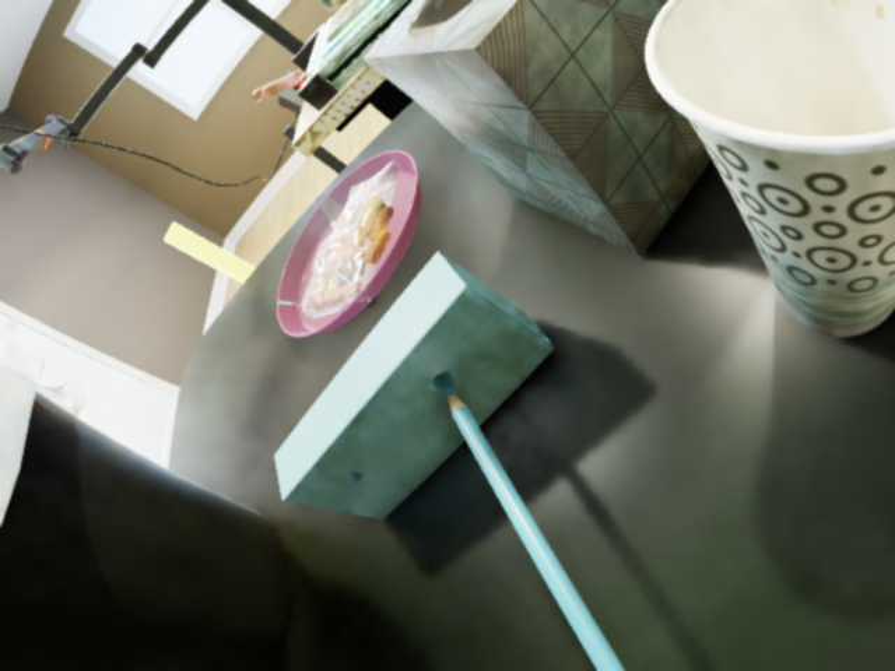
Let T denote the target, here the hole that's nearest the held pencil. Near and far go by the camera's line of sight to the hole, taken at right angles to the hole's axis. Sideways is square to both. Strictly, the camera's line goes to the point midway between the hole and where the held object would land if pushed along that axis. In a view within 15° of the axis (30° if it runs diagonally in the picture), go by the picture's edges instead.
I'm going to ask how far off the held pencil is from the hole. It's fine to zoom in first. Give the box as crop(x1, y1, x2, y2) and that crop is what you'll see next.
crop(360, 330, 500, 470)
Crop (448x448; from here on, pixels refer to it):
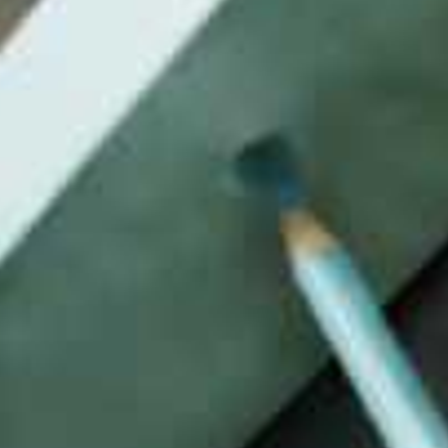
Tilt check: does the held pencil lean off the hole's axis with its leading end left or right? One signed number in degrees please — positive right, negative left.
0
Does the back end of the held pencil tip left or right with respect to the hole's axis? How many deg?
0 deg
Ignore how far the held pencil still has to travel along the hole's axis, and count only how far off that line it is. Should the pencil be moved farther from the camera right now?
No
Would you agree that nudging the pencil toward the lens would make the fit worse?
No
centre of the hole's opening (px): (265, 166)
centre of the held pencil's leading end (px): (278, 190)
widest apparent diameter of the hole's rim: 81 px
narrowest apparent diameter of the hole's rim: 55 px
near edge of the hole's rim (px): (251, 141)
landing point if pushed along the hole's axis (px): (271, 178)
